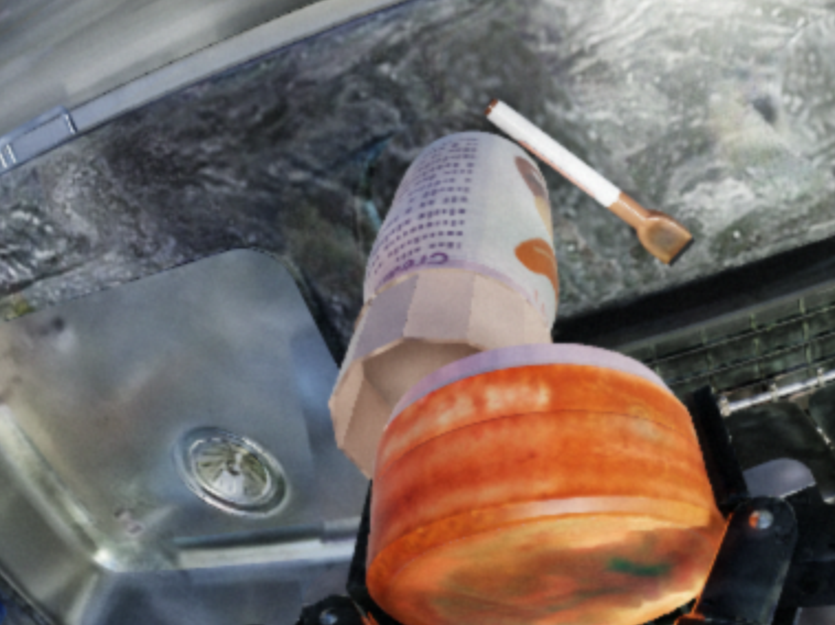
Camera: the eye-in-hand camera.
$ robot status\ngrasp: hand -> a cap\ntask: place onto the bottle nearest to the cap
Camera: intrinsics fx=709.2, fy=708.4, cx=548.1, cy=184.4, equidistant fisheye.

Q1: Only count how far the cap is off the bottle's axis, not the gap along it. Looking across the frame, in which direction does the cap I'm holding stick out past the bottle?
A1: To the right.

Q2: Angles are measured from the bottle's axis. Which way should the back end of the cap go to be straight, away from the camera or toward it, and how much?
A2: Toward the camera, 13.2 degrees.

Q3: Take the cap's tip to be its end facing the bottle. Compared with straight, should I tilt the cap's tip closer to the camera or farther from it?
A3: Farther from the camera.

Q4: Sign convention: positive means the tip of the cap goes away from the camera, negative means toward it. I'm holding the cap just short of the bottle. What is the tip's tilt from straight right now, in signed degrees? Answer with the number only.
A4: -13.2

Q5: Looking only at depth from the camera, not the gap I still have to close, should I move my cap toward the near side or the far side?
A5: Toward the far side.

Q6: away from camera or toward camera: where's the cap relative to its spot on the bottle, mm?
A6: toward camera, 25.8 mm

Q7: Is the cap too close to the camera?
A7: Yes.

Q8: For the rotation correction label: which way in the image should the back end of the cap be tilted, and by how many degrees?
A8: Left, 6.6°

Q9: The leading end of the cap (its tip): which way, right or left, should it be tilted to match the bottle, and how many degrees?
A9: Right, 6.6°

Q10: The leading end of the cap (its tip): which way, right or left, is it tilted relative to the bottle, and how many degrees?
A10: Left, 6.6°
